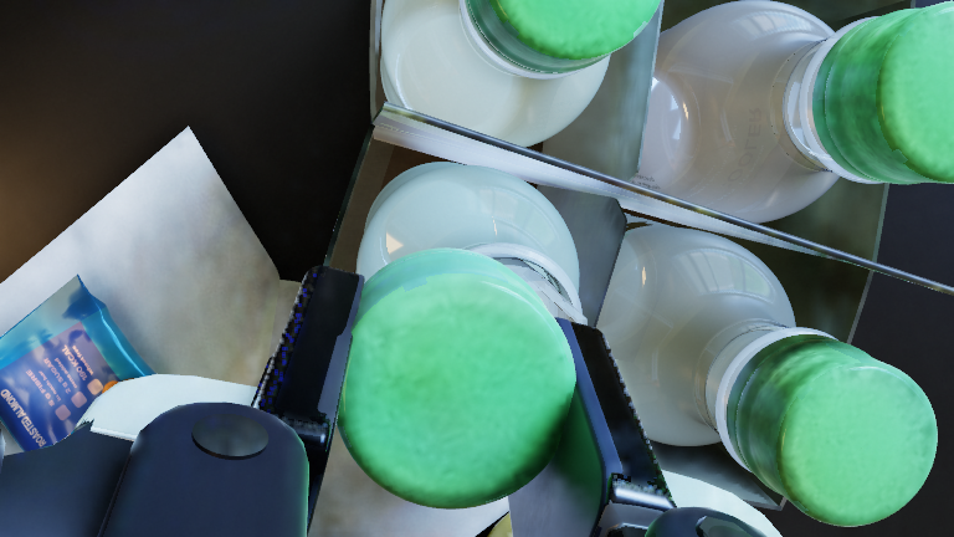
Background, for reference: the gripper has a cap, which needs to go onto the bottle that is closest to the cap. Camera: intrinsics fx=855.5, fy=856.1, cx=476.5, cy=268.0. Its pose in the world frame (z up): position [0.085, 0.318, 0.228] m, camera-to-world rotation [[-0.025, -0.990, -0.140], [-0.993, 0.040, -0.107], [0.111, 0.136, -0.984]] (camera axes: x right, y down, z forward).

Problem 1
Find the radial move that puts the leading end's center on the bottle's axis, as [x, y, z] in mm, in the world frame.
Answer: [-3.6, -11.2, 0.0]
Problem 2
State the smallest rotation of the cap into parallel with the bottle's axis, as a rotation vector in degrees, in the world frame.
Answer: [0, 0, 0]
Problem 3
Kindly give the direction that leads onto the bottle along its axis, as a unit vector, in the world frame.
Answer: [0.00, 0.00, -1.00]
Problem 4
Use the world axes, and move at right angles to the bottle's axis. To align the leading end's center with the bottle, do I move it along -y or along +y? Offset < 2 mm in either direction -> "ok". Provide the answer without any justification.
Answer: -y
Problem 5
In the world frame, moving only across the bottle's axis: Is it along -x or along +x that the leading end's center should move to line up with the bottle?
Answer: -x
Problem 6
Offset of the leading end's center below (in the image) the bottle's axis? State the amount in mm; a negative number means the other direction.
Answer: -3.3
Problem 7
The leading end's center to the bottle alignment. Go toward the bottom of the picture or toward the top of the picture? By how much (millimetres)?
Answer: down, 3.3 mm
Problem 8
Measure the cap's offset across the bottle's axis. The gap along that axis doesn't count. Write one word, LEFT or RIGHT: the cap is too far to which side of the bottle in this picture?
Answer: LEFT
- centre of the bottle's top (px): (518, 351)
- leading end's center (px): (444, 354)
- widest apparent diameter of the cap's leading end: 215 px
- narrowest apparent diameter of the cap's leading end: 207 px
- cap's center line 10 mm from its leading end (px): (451, 375)
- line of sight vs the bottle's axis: 16°
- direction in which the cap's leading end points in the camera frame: [-0.11, -0.14, 0.98]
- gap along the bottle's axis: 13.9 mm
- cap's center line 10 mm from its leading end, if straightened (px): (451, 375)
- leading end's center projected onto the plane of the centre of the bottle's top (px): (436, 330)
